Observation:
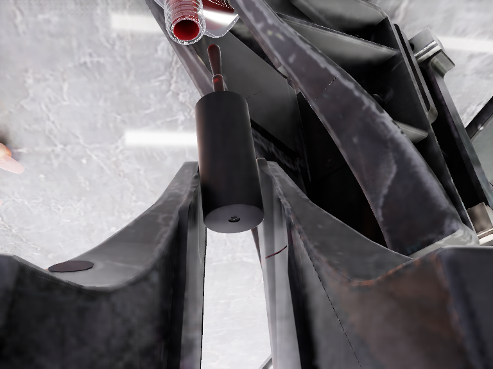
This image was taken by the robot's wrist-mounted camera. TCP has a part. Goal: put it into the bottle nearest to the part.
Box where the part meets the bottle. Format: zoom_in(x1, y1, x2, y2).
zoom_in(110, 0, 250, 140)
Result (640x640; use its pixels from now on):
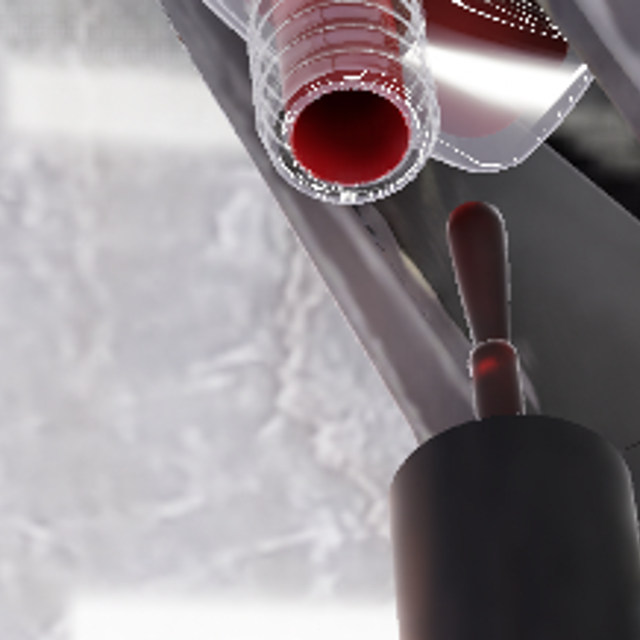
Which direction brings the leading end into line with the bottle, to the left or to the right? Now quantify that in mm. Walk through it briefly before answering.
Leading end at [474, 217], bottle at [350, 138]
Gap along the axis ≈ 0.4 mm
Pushed straight in, it lands at [473, 213]
Its miss has a component of 113.9 px to the right
Scale that way ≈ 15.19 px/mm
Offset = 113.9 / 15.19 = 7.5 mm
=> 7.5 mm left
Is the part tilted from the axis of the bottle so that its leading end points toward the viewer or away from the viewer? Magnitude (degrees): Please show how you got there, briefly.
Leading end at [474, 217]
30 mm back along its center line: [514, 560]
If it were straight, that would be at [520, 552]
The difference has a component of 6.7 px away from the viewer
At about 10.87 px/mm, that's 6.7 / 10.87 = 0.6 mm
Its tail end leans asin(0.6 / 30) = 1° that way, so its leading end points toward the viewer
=> 1° toward
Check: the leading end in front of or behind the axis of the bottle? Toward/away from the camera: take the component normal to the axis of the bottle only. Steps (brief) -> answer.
Leading end at [474, 217], bottle at [350, 138]
Gap along the axis ≈ 0.4 mm
Pushed straight in, it lands at [473, 213]
Its miss has a component of 86.9 px away from the viewer
Scale that way ≈ 12.01 px/mm
Offset = 86.9 / 12.01 = 7.2 mm
=> Behind
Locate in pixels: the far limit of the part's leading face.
[476, 238]
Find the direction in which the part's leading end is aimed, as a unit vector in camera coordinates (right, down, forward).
[-0.11, -0.84, 0.54]
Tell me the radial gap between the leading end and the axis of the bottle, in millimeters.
10.4
